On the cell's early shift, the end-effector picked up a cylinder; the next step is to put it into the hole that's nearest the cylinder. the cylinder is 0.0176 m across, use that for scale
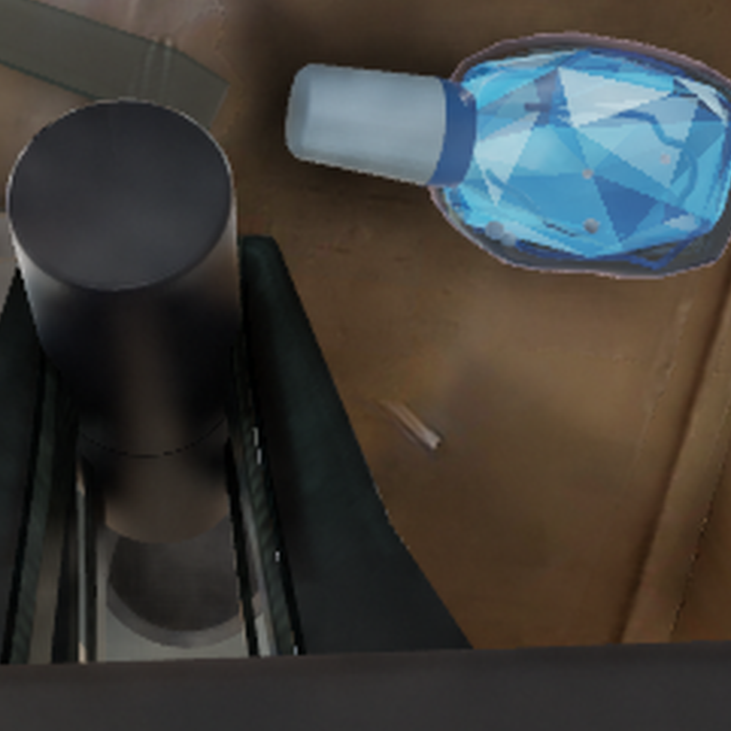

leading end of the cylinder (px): (160, 458)
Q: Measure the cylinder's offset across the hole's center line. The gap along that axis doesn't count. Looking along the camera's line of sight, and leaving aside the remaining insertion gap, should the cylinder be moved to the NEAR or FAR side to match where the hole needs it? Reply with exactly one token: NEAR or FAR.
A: NEAR
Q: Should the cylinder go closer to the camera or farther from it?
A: Closer
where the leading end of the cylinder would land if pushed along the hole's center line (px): (170, 526)
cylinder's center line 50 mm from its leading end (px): (119, 194)
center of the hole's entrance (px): (184, 542)
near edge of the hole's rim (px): (197, 631)
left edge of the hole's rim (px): (101, 553)
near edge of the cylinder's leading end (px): (172, 546)
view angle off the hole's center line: 20°
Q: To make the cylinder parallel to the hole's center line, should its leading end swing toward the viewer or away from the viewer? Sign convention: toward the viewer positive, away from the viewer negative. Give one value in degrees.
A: 1
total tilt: 1°
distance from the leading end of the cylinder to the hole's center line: 2.3 mm
